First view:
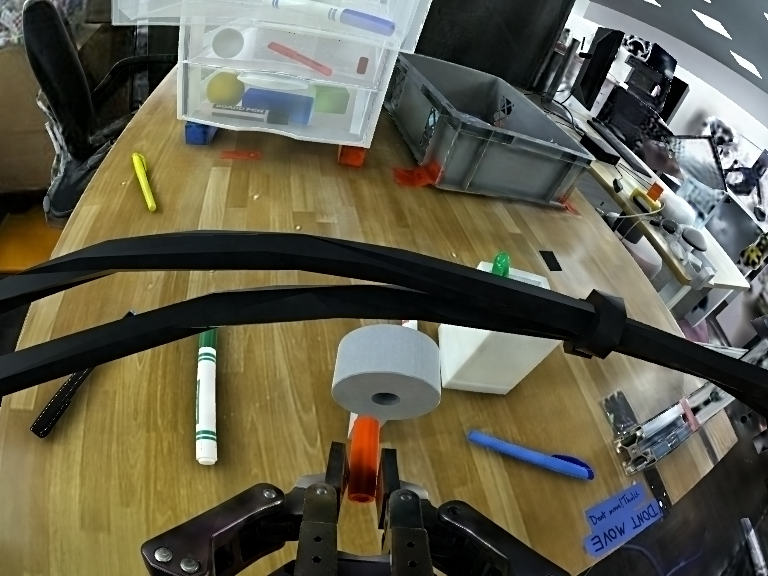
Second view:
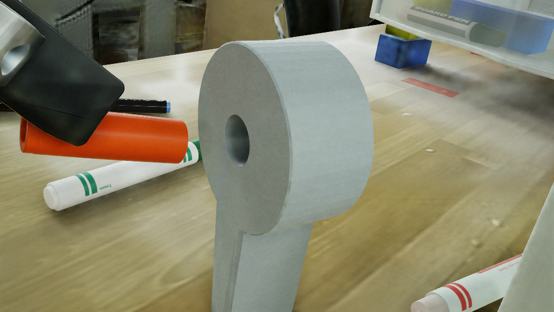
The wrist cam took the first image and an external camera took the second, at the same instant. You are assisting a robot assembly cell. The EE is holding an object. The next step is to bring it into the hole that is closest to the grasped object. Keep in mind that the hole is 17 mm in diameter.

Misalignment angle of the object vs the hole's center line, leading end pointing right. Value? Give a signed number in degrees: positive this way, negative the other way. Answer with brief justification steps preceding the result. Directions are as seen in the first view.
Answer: Leading end at (366, 423)
30 mm back along its center line: (363, 470)
If it were straight, that would be at (361, 474)
The difference has a component of 1.1 px right
At about 1.94 px/mm, that's 1.1 / 1.94 = 0.6 mm
Its back end leans asin(0.6 / 30) = 1° that way, so its leading end points left
=> -1
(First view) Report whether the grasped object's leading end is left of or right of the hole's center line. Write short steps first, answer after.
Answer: Leading end at (366, 423), hole at (385, 399)
Gap along the axis ≈ 16.3 mm
Pushed straight in, it lands at (369, 398)
Its miss has a component of 16.6 px left
Scale that way ≈ 1.73 px/mm
Offset = 16.6 / 1.73 = 9.6 mm
=> Left
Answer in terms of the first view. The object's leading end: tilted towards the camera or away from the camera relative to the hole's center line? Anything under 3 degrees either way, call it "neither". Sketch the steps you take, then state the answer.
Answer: If it were straight, the object would be seen about 68° from end-on
It's seen about 56° from end-on
Its back end leans 68 - 56 = 12° towards the camera, so its leading end points away from the camera
=> Away
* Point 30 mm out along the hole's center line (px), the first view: (382, 447)
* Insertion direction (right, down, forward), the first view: [0.07, -0.73, 0.68]
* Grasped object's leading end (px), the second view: (178, 141)
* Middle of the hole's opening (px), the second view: (236, 140)
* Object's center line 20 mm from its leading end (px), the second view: (118, 136)
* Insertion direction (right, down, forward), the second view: [0.84, -0.14, 0.52]
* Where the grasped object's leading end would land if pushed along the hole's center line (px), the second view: (223, 135)
